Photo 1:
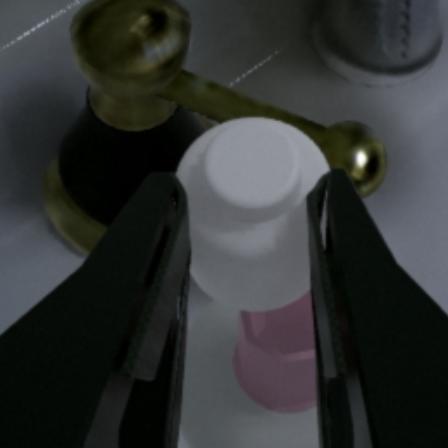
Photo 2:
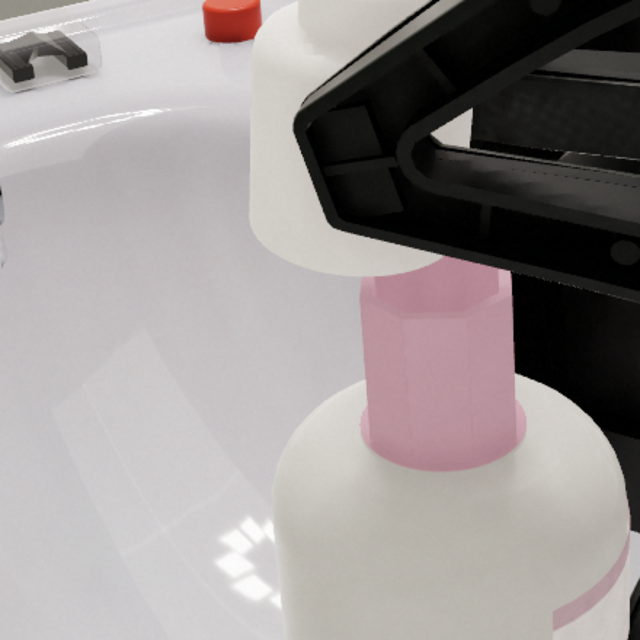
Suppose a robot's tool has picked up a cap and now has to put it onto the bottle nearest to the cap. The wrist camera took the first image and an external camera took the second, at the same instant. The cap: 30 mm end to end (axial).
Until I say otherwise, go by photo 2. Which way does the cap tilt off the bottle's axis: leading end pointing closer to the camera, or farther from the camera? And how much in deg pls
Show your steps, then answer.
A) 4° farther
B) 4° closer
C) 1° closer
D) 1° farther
If it were straight, the cap would be seen about 63° from end-on
It's seen about 59° from end-on
Its back end leans 63 - 59 = 4° closer to the camera, so its leading end points farther from the camera
Answer: A

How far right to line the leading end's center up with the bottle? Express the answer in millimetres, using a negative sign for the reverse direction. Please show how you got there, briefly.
Leading end at x=355, y=218, bottle at x=436, y=280
Gap along the axis ≈ 10.7 mm
Pushed straight on, it lands at x=361, y=303
Its miss has a component of 76.1 px left
Scale that way ≈ 8.75 px/mm
Offset = 76.1 / 8.75 = 8.7 mm
Answer: 8.7

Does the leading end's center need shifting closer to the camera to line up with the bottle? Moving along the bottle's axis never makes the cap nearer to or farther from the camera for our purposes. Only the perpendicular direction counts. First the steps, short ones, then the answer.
Photo 2: leading end at x=355, y=218, bottle at x=436, y=280
Photo 1: leading end at x=256, y=242, bottle at x=292, y=313
Let g be the gap along the axis, d the offset away from photo 2's camera, and s the offset to the right in photo 2
s ≈ -8.7 mm
In photo 2 it looks 7.2 mm out along the axis: 0.87 g + 0.49 d + 0.01 s = 7.2
In photo 1 it looks -6.9 mm across the axis (right is positive): 0.94 d + 0.34 s = -6.9
Solving: g = 10.7 mm, d = -4.2 mm
Answer: No

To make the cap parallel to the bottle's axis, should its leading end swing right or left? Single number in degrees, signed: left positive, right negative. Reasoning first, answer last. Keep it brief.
Leading end at x=355, y=218
20 mm back along its center line: x=363, y=55
If it were straight, that would be at x=343, y=50
The difference has a component of 20.0 px right
At about 9.49 px/mm, that's 20.0 / 9.49 = 2.1 mm
Its back end leans asin(2.1 / 20) = 6° that way, so its leading end points left
Answer: -6
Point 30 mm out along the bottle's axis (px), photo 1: x=301, y=222
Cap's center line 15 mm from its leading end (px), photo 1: x=254, y=204
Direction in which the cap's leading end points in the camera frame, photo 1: [-0.04, 0.41, 0.91]
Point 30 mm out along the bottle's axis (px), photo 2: x=424, y=37
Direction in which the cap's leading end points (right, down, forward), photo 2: [-0.02, 0.89, 0.46]
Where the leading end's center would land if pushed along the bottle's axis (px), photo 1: x=255, y=274
